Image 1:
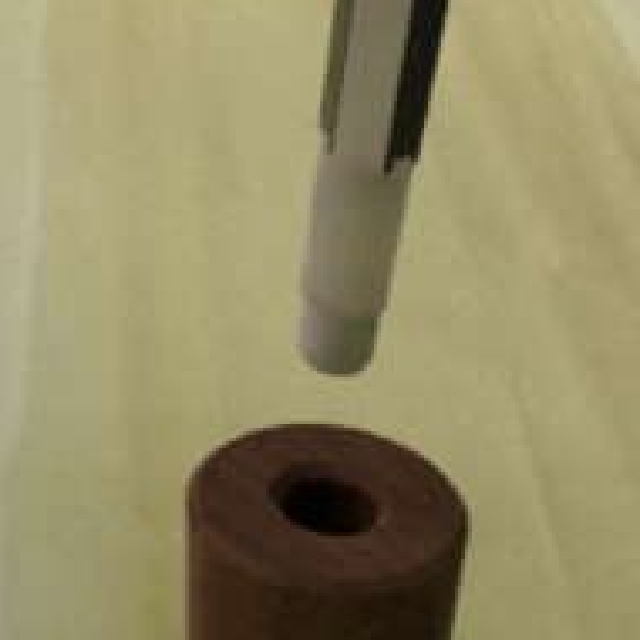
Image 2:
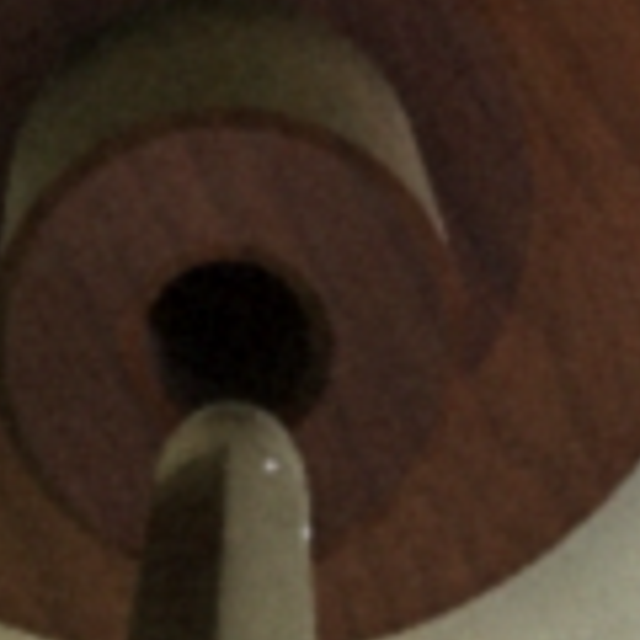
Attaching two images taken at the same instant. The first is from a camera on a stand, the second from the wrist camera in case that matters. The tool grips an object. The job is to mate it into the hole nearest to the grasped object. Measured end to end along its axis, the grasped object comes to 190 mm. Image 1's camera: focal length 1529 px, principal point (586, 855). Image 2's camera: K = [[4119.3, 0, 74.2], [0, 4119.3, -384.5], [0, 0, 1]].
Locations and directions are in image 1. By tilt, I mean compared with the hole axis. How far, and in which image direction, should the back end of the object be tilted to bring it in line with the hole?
4° to the left
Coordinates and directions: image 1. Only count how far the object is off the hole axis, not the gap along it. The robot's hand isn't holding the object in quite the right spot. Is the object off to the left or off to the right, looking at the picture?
It's off to the left.
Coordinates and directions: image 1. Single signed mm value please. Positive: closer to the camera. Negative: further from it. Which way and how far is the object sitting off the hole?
-3
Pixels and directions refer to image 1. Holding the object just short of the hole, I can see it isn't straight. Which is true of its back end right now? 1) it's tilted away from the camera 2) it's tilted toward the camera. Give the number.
2
